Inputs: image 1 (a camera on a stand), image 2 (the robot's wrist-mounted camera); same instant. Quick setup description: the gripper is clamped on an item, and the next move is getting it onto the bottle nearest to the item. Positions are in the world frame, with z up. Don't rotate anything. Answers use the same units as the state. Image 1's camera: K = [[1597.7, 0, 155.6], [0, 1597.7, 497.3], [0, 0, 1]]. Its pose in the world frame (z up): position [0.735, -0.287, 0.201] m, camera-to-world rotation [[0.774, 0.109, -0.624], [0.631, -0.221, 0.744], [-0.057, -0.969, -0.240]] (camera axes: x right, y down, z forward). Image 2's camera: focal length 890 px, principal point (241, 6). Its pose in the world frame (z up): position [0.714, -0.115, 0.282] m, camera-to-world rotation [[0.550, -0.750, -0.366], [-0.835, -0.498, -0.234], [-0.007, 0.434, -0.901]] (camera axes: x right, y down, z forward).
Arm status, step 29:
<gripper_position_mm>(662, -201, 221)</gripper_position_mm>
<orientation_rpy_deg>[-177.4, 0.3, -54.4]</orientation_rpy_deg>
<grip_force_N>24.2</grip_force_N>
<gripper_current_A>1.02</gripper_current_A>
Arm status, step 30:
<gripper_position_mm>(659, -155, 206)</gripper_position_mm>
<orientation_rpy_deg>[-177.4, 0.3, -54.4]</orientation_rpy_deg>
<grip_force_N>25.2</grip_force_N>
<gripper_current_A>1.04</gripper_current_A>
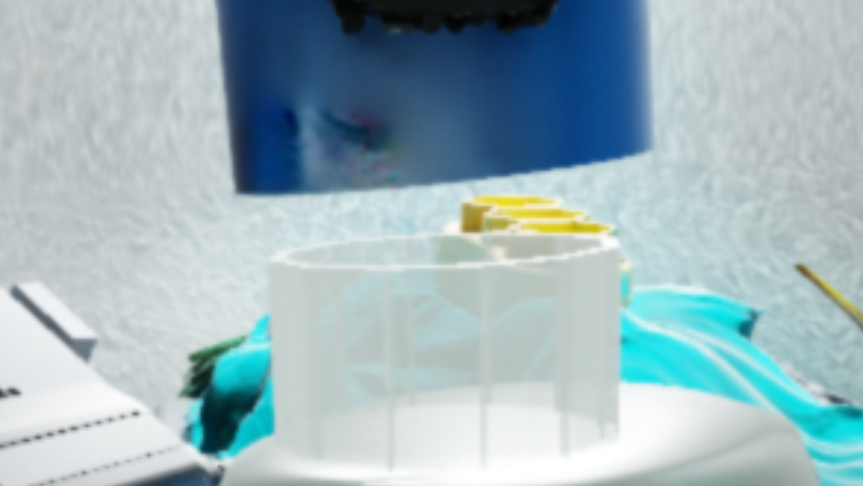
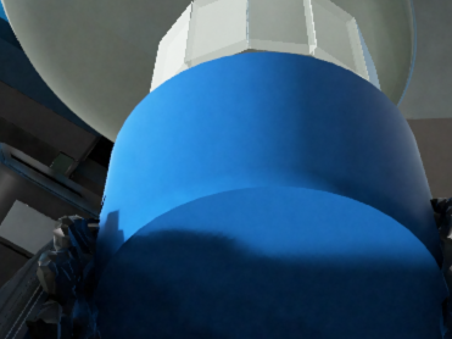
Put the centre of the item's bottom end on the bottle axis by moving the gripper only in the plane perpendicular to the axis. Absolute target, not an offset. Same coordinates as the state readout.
(659, -155, 206)
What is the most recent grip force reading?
25.2 N
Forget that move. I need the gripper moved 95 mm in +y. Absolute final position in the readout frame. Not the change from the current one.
(659, -60, 206)
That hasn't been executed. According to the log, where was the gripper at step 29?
(662, -201, 221)
